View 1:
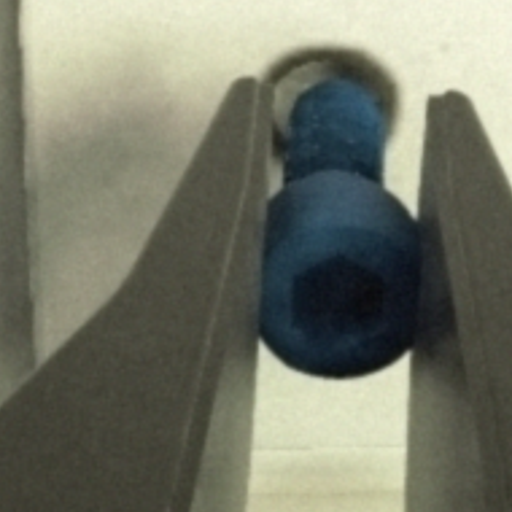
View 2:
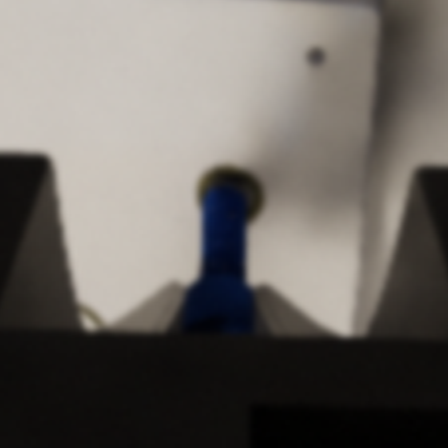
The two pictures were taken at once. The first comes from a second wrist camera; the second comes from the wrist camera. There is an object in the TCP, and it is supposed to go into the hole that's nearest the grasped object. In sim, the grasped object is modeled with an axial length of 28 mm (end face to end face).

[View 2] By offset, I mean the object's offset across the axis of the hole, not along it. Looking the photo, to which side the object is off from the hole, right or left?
Left

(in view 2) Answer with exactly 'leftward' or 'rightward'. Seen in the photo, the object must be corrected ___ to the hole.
rightward

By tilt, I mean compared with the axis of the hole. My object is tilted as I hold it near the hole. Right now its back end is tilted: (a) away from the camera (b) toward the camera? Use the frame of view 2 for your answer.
a

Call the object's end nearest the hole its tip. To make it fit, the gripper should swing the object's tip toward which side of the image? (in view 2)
Right

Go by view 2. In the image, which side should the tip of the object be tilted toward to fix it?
Right
